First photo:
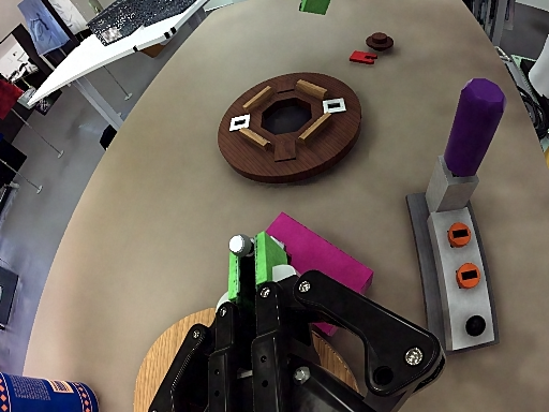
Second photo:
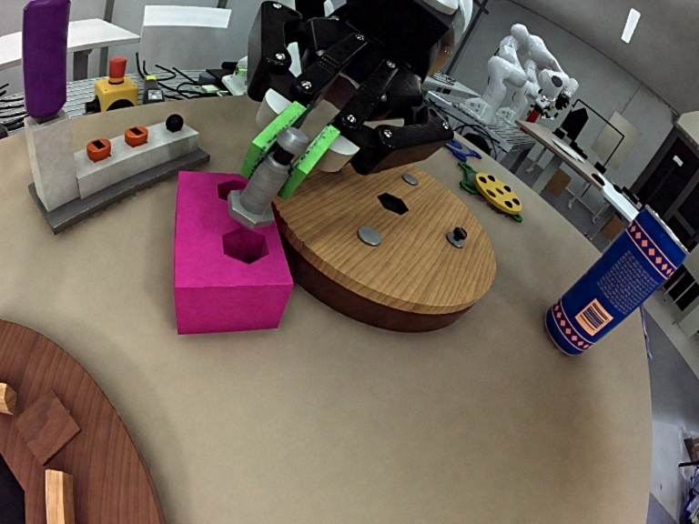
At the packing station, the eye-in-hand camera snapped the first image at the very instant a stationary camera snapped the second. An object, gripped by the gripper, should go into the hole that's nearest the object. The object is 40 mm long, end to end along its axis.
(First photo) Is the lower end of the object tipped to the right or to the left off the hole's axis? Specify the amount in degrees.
12° right
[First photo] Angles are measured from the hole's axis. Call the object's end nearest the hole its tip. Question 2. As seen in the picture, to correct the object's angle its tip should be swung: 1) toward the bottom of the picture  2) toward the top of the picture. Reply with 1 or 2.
1
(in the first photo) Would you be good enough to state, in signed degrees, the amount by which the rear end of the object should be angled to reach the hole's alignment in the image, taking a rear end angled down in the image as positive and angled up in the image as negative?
-11°
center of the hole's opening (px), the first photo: [276, 261]
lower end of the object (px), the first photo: [273, 254]
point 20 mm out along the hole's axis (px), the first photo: [267, 252]
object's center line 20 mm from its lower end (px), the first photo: [256, 249]
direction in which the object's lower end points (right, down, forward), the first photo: [0.46, 0.27, 0.85]
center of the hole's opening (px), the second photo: [245, 244]
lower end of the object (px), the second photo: [247, 213]
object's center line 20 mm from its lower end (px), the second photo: [270, 176]
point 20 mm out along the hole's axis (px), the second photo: [252, 209]
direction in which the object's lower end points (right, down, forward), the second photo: [-0.59, 0.63, 0.51]
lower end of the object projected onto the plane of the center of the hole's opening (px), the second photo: [241, 241]
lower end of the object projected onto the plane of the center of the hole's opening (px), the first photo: [279, 261]
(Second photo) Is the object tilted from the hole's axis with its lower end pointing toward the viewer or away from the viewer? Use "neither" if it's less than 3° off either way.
neither
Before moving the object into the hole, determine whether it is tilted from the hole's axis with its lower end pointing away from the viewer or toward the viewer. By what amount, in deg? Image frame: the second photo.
2° toward
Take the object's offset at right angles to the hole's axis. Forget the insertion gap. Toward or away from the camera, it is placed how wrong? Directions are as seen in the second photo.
Too far away from the camera
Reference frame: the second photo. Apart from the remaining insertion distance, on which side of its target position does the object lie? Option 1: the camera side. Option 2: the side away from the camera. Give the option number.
2
